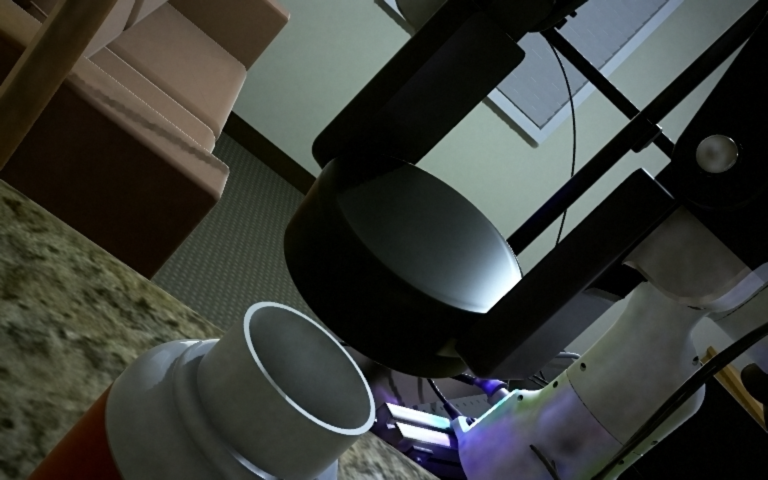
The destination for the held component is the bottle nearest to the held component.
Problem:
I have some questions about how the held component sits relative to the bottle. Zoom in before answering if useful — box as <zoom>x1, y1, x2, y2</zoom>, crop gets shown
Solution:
<zoom>140, 90, 530, 480</zoom>
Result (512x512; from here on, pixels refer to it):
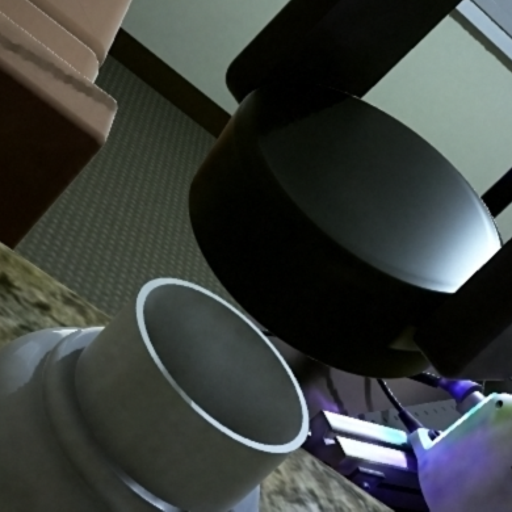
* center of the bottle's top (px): (225, 360)
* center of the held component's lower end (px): (322, 258)
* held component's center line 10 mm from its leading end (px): (363, 205)
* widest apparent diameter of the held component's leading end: 304 px
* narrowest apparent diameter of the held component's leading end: 165 px
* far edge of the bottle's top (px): (257, 327)
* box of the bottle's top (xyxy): [135, 277, 307, 451]
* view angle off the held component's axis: 58°
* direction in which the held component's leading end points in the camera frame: [-0.52, 0.70, 0.50]
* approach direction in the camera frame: [-0.67, 0.69, 0.28]
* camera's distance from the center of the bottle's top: 14.7 cm
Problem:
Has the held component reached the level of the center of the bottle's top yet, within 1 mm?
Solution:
no
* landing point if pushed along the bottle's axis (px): (213, 368)
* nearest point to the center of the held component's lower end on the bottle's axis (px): (331, 253)
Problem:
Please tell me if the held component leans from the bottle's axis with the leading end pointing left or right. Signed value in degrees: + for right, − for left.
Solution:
6
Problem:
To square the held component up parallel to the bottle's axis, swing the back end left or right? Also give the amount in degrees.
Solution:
6° right
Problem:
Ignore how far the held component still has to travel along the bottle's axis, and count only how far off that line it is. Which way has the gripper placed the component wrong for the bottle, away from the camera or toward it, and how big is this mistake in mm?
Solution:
Toward the camera, 4.2 mm.
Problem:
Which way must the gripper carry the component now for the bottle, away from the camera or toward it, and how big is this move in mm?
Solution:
Away from the camera, 4.2 mm.
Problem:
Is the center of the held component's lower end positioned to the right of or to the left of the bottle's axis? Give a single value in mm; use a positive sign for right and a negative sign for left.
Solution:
-0.5
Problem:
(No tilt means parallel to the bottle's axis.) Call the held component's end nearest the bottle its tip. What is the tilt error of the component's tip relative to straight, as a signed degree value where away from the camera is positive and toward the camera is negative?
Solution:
+14°
